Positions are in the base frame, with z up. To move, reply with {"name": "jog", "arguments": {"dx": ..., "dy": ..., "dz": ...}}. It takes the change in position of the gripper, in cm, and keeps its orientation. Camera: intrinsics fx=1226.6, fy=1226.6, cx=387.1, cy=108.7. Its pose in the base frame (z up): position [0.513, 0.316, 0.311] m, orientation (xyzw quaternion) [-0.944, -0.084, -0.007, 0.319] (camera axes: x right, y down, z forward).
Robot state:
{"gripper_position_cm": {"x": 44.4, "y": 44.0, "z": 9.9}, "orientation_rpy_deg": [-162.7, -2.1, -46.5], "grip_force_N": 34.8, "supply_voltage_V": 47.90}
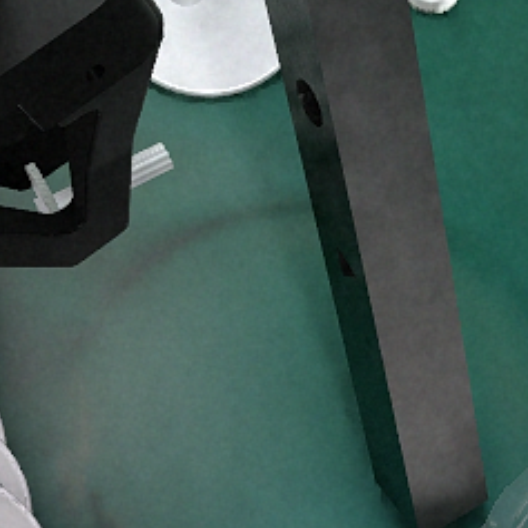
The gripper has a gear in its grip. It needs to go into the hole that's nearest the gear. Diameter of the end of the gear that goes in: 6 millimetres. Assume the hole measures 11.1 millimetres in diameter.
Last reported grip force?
34.8 N

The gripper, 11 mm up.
{"name": "jog", "arguments": {"dx": 0.0, "dy": 0.0, "dz": 1.1}}
